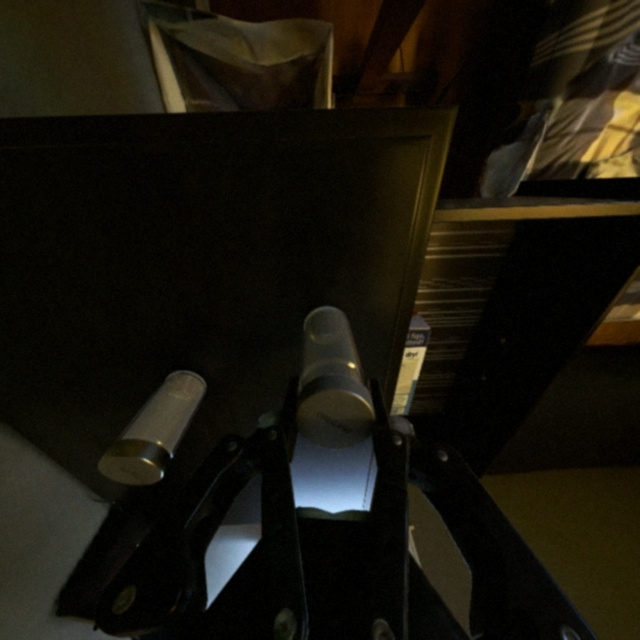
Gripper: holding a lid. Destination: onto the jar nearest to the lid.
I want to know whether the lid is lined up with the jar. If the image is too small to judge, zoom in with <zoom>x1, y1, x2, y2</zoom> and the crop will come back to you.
<zoom>280, 330, 410, 460</zoom>
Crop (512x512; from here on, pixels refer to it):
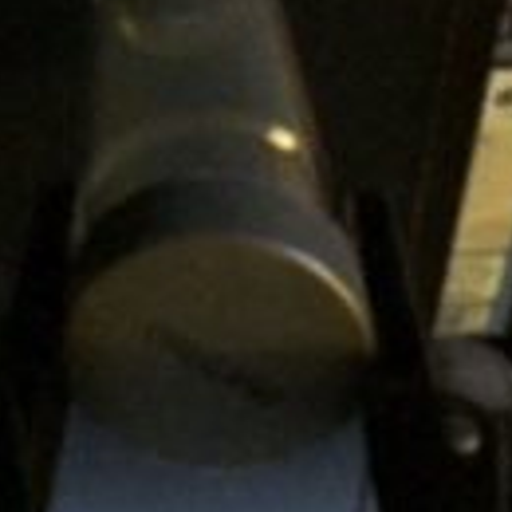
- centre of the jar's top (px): [205, 217]
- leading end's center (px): [214, 291]
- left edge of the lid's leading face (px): [71, 297]
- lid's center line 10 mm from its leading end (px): [214, 343]
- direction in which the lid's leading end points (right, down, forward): [0.06, -0.38, 0.92]
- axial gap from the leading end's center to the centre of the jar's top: 14.6 mm
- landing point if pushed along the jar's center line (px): [206, 218]

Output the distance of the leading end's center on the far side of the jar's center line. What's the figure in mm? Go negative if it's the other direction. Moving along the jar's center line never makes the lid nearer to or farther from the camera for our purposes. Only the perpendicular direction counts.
0.3

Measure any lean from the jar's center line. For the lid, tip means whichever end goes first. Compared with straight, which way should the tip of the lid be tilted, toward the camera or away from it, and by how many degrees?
Toward the camera, 8.8°

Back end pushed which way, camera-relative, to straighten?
Away from the camera.

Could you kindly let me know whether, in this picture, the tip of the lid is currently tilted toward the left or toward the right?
The tip is tilted toward the right.
